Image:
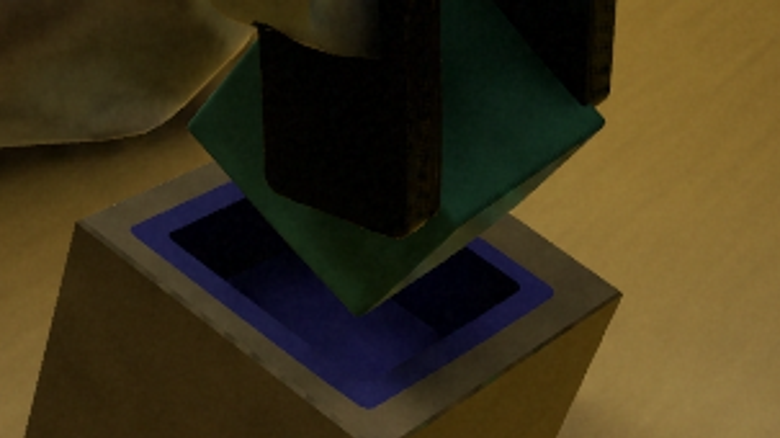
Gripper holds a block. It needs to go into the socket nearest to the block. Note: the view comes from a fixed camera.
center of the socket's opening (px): [350, 262]
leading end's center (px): [350, 173]
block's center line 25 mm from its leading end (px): [446, 67]
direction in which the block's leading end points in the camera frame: [-0.50, 0.45, 0.74]
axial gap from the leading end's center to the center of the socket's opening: 14.9 mm
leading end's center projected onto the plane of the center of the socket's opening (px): [321, 260]
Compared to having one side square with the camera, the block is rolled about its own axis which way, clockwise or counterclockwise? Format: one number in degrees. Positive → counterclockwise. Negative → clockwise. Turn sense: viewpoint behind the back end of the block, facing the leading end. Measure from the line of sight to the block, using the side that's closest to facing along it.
-10.9
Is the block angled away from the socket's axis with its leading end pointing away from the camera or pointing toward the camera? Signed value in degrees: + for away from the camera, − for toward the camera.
14.5
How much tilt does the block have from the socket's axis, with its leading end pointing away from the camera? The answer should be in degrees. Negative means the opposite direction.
14.5
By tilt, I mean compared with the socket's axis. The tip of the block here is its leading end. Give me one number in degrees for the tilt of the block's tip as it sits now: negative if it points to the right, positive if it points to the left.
+16.0°
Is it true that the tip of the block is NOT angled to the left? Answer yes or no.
no
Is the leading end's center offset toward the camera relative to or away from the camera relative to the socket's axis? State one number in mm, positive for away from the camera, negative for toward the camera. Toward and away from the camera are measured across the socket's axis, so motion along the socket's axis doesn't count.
-1.9
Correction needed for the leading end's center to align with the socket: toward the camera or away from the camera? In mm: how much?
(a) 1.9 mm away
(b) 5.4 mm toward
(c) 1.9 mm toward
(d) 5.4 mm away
a
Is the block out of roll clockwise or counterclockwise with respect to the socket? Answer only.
counterclockwise
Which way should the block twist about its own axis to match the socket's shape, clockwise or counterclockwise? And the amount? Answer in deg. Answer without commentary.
clockwise, 3.0°
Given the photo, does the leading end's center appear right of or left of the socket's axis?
left
